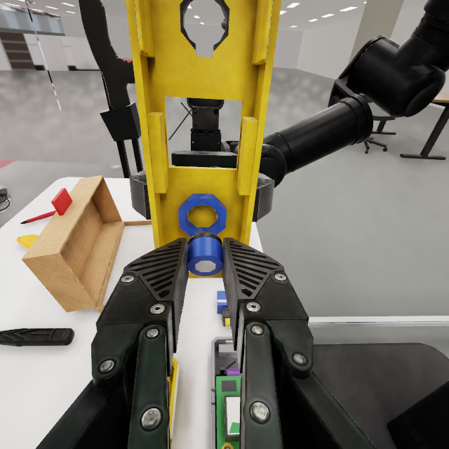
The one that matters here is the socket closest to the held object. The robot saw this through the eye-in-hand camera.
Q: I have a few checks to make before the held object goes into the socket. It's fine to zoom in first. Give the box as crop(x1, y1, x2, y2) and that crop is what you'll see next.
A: crop(160, 180, 270, 290)
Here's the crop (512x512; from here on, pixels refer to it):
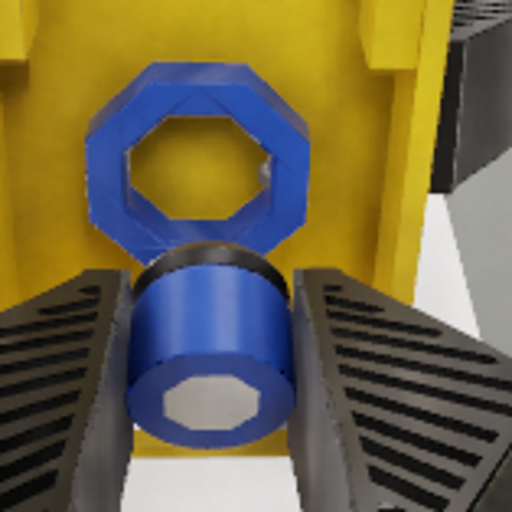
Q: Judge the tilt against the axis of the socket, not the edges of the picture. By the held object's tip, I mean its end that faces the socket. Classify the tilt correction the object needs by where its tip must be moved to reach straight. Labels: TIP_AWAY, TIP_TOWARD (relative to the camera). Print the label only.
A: TIP_AWAY
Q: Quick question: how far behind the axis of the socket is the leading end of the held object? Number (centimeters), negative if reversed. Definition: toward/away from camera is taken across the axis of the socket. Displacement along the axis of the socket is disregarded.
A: -0.07
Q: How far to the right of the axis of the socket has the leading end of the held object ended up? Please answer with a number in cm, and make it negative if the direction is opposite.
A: 0.20
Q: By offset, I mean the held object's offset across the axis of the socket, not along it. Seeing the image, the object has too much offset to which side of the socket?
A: The right
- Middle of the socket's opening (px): [197, 184]
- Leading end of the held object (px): [210, 286]
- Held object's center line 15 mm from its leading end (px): [211, 374]
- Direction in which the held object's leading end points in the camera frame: [-0.06, -0.72, 0.69]
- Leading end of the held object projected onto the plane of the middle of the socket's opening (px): [210, 180]
